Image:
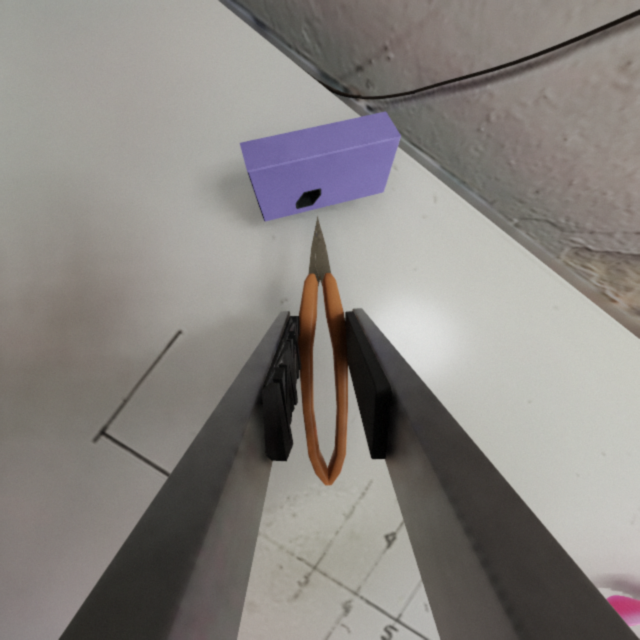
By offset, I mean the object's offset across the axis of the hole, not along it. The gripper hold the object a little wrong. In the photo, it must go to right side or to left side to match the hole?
Left side
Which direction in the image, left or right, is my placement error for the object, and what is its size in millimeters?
Right, 0.9 mm
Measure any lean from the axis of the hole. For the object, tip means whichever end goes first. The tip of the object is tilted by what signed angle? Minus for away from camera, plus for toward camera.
+8°
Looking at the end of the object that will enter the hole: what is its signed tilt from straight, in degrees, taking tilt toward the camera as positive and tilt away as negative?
8°
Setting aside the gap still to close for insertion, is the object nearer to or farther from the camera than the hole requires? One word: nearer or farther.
nearer
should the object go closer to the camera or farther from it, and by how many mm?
farther from the camera, 1.3 mm
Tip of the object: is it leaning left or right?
Right.
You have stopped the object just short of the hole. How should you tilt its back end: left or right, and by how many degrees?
Right, 17°
